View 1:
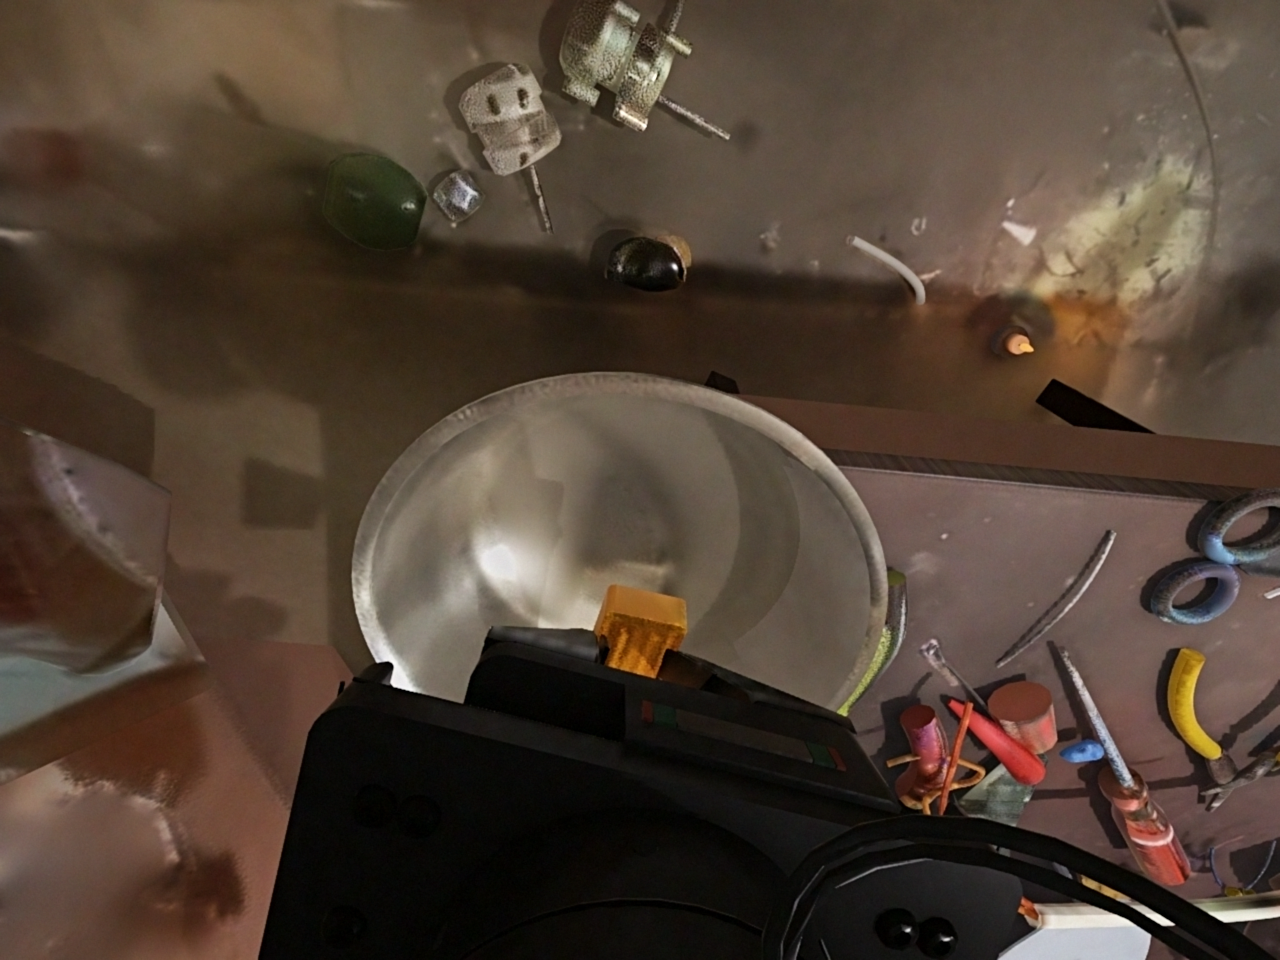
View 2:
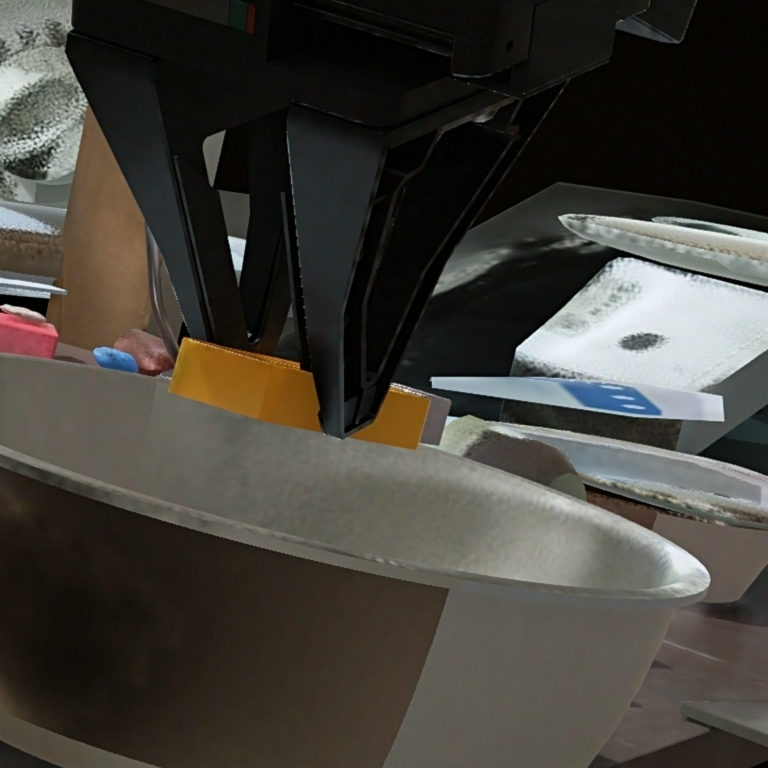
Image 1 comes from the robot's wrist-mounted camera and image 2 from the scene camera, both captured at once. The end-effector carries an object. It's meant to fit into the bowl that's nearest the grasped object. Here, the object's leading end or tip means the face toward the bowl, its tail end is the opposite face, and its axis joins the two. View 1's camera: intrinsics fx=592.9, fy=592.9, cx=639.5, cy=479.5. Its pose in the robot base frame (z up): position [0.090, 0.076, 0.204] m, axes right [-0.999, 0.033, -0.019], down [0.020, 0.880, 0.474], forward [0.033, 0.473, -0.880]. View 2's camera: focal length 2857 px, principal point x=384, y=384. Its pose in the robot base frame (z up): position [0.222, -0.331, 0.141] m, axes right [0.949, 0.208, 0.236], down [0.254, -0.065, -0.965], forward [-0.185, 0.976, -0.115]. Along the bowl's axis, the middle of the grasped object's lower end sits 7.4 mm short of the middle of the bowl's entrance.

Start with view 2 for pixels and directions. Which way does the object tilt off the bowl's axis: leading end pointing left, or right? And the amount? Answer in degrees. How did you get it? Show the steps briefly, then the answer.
Leading end at x=321, y=426
10 mm back along its center line: x=335, y=378
If it were straight, that would be at x=333, y=378
The difference has a component of 1.8 px right
At about 5.0 px/mm, that's 1.8 / 5.0 = 0.4 mm
Its tail end leans asin(0.4 / 10) = 2° that way, so its leading end points left
Answer: 2° left
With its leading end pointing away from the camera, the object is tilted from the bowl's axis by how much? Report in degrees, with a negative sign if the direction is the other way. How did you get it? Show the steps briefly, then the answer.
If it were straight, the object would be seen about 82° from end-on
It's seen about 87° from end-on
Its tail end leans 87 - 82 = 5° farther from the camera, so its leading end points closer to the camera
Answer: -5
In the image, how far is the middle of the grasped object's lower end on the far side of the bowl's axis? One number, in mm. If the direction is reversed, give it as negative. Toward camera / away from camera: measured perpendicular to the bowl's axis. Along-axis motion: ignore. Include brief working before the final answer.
View 2: leading end at x=321, y=426, bowl at x=285, y=467
View 1: leading end at x=613, y=678, bowl at x=617, y=625
Let g be the gap along the axis, d the offset away from view 2's camera, and s the offset to the right in view 2
s ≈ 5.0 mm
In view 2 it looks 9.6 mm out along the axis: 0.99 g + 0.15 d = 9.6
In view 1 it looks 16.9 mm out along the axis: 0.67 g + 0.7 d + 0.23 s = 16.9
Solving: g = 7.4 mm, d = 15.5 mm
Answer: +15.5
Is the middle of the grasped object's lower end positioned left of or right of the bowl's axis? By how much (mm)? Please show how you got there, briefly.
Leading end at x=321, y=426, bowl at x=285, y=467
Gap along the axis ≈ 7.4 mm
Pushed straight in, it lands at x=313, y=462
Its miss has a component of 25.5 px right
Scale that way ≈ 5.05 px/mm
Offset = 25.5 / 5.05 = 5.0 mm
Answer: 5.0 mm right
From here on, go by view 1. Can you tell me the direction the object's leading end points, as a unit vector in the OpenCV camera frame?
[0.03, -0.55, 0.83]
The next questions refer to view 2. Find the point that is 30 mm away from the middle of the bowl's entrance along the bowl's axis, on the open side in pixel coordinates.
x=321, y=318
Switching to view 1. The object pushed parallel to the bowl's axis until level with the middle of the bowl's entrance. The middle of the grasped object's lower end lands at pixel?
x=614, y=661
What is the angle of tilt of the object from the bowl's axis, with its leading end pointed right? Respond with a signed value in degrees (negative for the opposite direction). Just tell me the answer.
0
